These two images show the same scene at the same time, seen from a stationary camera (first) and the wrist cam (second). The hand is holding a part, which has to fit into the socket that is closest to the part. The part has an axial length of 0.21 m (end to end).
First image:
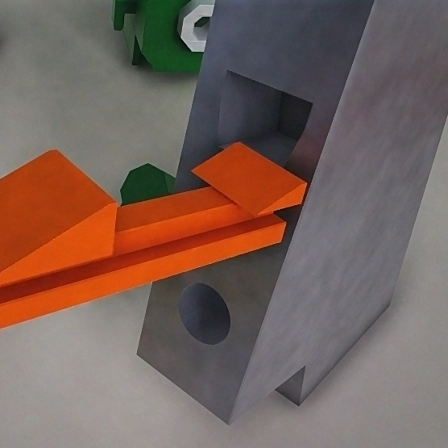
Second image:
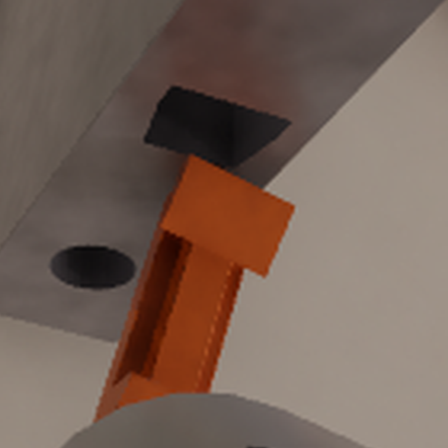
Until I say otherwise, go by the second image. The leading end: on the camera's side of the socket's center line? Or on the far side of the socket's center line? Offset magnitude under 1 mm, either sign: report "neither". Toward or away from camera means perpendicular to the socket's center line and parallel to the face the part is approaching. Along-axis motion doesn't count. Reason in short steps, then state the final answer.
The second image: leading end at (224, 198), socket at (210, 130)
The first image: leading end at (263, 193), socket at (257, 124)
Let g be the gap along the axis, d the offset away from the second image's camera, and s the offset to the right in the second image
s ≈ 2.5 mm
In the second image it looks 11.7 mm out along the axis: 0.81 g + 0.58 d = 11.7
In the first image it looks 14.4 mm across the axis (down is positive): 1.0 d + 0.08 s = 14.4
Solving: g = 4.3 mm, d = 14.2 mm
Answer: far side
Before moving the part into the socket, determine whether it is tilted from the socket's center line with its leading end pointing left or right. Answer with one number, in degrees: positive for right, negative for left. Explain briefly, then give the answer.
Leading end at (224, 198)
30 mm back along its center line: (179, 347)
If it were straight, that would be at (221, 354)
The difference has a component of 42.2 px left
At about 6.21 px/mm, that's 42.2 / 6.21 = 6.8 mm
Its rear end leans asin(6.8 / 30) = 13° that way, so its leading end points right
Answer: 13
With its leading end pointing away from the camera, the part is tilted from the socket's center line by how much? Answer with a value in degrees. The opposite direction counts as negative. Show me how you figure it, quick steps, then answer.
If it were straight, the part would be seen about 57° from end-on
It's seen about 57° from end-on
Its rear end leans 57 - 57 = 0°
Answer: 0
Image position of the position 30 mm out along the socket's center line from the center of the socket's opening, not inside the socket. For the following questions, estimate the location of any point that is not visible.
(207, 287)
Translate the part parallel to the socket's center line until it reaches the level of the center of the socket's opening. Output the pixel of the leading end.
(224, 178)
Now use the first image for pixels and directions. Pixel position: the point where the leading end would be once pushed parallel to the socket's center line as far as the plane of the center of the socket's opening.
(274, 190)
